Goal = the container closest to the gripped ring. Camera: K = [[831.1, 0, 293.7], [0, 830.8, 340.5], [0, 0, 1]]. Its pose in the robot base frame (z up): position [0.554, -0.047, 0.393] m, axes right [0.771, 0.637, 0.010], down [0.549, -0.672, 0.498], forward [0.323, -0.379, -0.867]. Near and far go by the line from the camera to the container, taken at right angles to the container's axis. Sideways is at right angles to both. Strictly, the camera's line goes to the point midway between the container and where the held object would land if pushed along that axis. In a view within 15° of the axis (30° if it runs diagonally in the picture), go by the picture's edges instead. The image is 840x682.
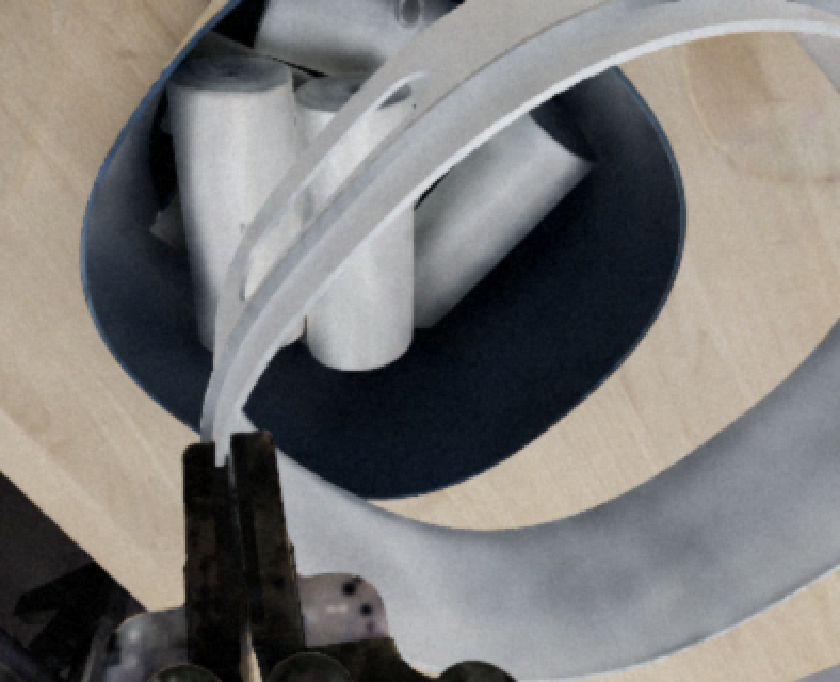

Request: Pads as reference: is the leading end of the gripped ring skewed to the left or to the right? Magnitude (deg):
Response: 0 degrees
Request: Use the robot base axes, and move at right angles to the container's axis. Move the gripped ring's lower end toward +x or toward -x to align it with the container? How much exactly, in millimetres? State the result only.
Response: 21 mm -x
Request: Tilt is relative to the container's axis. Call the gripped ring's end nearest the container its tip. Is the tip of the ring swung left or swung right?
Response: It's swung left.
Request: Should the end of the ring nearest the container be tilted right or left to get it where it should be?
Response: right
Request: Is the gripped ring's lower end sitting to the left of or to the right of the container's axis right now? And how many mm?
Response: 30 mm right
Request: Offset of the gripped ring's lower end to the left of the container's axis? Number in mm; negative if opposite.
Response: -30
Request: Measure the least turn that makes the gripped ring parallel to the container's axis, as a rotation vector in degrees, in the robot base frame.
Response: [-2, -9, 0]
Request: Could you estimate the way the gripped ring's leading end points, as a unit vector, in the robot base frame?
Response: [-0.16, 0.03, -0.99]
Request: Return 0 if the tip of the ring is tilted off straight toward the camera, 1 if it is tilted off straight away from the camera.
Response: 0
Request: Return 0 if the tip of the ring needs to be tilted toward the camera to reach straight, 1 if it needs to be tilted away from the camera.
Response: 1
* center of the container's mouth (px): [379, 268]
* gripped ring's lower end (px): [548, 311]
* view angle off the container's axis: 26 degrees
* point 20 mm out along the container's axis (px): [388, 306]
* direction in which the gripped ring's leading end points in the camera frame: [-0.11, -0.60, 0.79]
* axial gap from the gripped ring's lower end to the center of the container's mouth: 31 mm
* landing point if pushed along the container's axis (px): [512, 250]
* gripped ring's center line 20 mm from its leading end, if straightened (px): [577, 362]
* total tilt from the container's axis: 9 degrees
